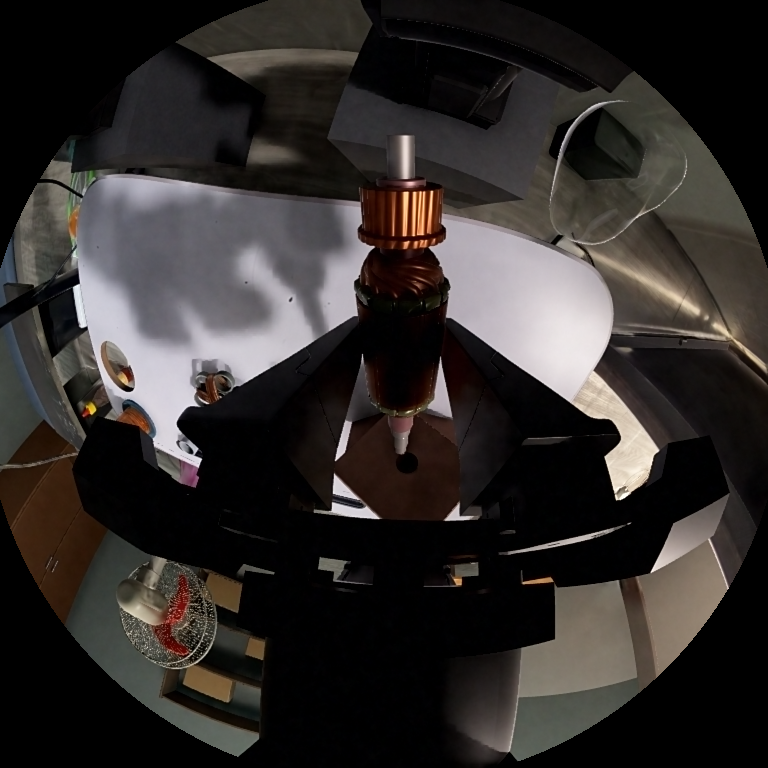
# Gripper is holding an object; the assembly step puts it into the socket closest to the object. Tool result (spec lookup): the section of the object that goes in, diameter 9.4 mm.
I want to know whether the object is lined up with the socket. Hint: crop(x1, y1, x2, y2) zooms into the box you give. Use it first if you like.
crop(350, 400, 450, 500)
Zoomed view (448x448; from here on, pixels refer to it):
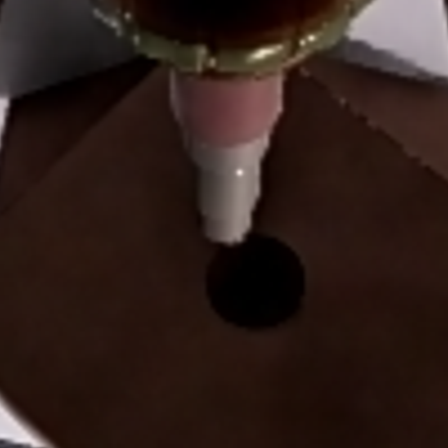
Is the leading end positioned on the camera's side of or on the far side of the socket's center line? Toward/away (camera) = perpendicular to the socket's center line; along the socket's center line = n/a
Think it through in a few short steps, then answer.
Leading end at (224, 221), socket at (255, 281)
Gap along the axis ≈ 3.2 mm
Pushed straight in, it lands at (224, 228)
Its miss has a component of 52.7 px away from the camera
Scale that way ≈ 6.28 px/mm
Offset = 52.7 / 6.28 = 8.4 mm
=> Far side
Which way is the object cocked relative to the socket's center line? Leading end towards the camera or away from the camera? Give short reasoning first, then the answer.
Leading end at (224, 221)
30 mm back along its center line: (226, 115)
If it were straight, that would be at (220, 136)
The difference has a component of 21.5 px away from the camera
At about 7.09 px/mm, that's 21.5 / 7.09 = 3.0 mm
Its tail end leans asin(3.0 / 30) = 6° that way, so its leading end points towards the camera
=> Towards
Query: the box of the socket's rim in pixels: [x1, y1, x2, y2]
[205, 234, 305, 328]
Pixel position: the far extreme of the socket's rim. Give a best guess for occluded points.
(254, 234)
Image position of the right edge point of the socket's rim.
(305, 280)
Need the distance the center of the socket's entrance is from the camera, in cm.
18.5 cm
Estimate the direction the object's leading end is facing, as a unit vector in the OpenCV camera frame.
[0.04, 0.65, 0.76]
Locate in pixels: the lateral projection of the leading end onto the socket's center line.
(255, 274)
